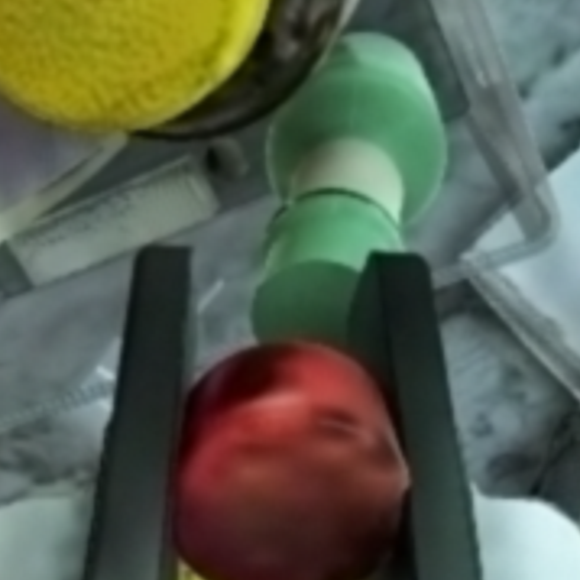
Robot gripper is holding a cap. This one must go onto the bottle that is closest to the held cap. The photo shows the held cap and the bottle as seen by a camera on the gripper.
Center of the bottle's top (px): [321, 324]
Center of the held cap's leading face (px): [283, 428]
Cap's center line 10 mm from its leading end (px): [286, 497]
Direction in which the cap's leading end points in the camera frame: [-0.04, -0.35, 0.94]

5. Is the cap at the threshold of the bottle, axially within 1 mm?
No
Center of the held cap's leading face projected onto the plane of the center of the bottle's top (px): [308, 315]
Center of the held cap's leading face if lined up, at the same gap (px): [300, 440]
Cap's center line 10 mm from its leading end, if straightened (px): [268, 497]

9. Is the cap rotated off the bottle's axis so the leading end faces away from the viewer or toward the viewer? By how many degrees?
2° away

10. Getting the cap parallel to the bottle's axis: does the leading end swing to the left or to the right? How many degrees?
10° right

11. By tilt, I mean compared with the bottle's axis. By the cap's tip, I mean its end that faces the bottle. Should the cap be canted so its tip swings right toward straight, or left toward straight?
Right

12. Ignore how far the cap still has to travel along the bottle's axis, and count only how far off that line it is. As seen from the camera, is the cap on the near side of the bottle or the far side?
near

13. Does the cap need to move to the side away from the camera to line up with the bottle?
Yes
